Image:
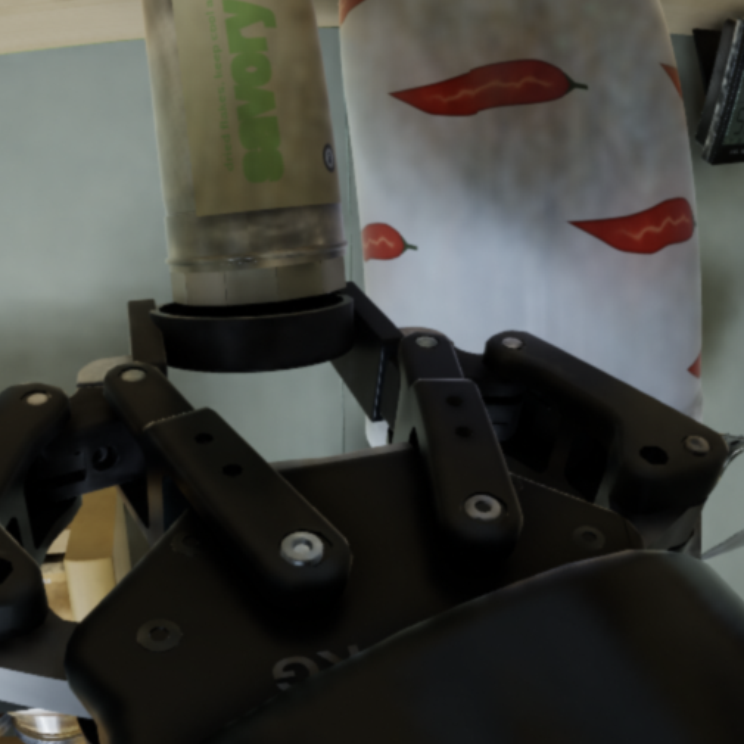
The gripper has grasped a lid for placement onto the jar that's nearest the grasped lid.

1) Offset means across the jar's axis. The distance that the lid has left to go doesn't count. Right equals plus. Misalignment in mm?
-2.6 mm
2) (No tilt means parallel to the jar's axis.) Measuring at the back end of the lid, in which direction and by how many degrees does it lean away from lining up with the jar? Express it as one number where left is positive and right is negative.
+2°
